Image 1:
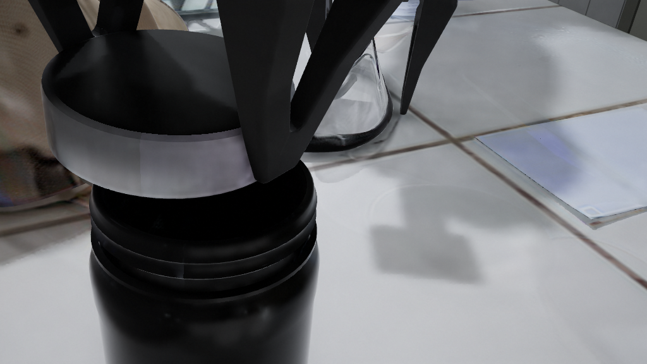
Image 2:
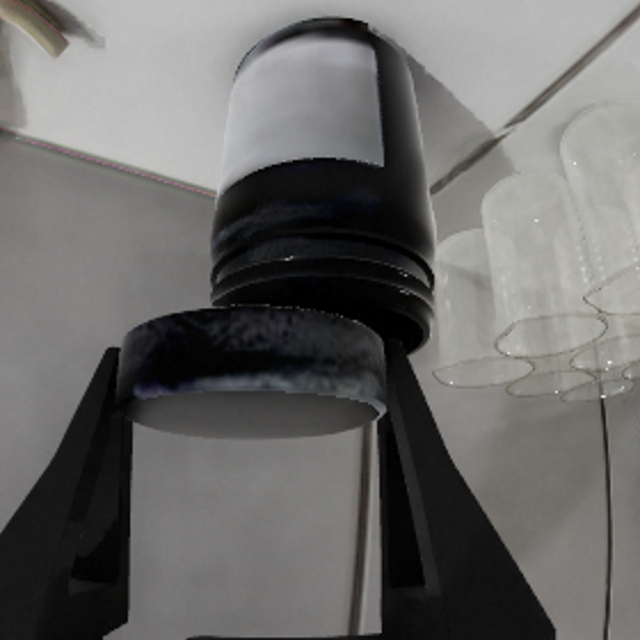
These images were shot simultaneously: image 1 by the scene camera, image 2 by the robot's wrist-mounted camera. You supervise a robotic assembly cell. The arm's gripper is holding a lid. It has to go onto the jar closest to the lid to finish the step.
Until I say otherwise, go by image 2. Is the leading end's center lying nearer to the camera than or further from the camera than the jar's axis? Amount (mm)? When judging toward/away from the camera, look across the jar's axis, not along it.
4.7 mm nearer
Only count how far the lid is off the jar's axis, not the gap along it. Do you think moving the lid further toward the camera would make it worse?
Yes
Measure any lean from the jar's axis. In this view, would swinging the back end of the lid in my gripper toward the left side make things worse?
No
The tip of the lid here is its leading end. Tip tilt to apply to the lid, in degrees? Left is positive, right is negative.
-4°
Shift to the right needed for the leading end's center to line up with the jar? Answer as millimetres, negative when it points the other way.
17.2
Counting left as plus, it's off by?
17.2 mm
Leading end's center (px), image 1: (173, 129)
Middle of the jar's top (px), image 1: (206, 179)
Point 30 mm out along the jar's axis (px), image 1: (203, 74)
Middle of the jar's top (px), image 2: (320, 340)
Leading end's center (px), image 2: (251, 355)
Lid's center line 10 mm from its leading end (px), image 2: (251, 394)
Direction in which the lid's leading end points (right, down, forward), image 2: [0.03, -0.85, 0.52]
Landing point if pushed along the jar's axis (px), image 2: (254, 331)
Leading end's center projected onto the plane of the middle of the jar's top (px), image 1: (174, 150)
